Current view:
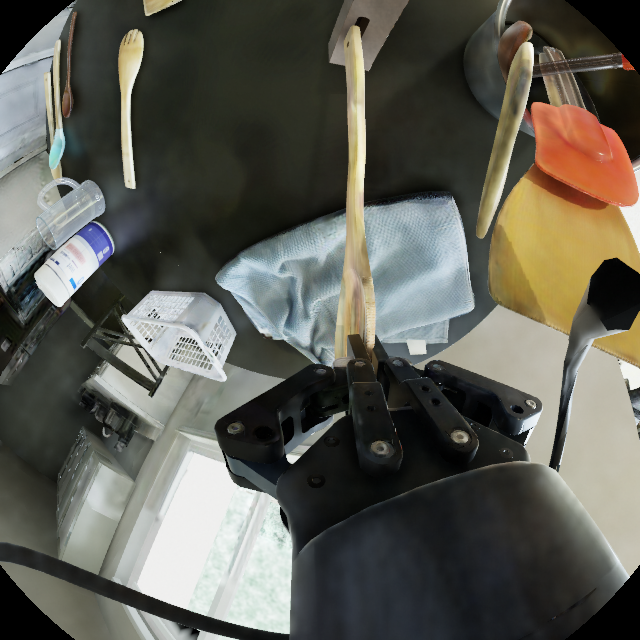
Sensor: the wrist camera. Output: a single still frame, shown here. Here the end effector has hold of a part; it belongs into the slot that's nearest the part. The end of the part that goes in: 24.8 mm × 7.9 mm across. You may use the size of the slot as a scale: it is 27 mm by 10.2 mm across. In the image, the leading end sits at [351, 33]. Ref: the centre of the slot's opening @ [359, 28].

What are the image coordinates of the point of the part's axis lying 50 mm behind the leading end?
[353, 70]
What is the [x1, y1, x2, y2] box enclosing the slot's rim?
[348, 15, 370, 40]
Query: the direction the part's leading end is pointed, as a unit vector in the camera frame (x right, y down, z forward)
[0.02, -0.99, -0.16]
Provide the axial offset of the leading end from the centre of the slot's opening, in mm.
2.6 mm
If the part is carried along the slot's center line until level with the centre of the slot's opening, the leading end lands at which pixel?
[351, 32]
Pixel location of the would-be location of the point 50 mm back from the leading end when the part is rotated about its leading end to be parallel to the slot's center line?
[355, 63]
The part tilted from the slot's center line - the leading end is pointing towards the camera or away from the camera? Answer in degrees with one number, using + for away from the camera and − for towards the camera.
-9.0
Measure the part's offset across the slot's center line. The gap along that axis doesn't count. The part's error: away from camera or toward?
Away from the camera.
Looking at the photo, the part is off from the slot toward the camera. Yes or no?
No
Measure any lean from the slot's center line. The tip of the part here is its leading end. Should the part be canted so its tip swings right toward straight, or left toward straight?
Left
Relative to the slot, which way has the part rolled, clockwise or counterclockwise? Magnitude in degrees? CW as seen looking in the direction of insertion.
Clockwise, 0.4°
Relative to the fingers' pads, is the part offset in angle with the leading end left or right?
Right
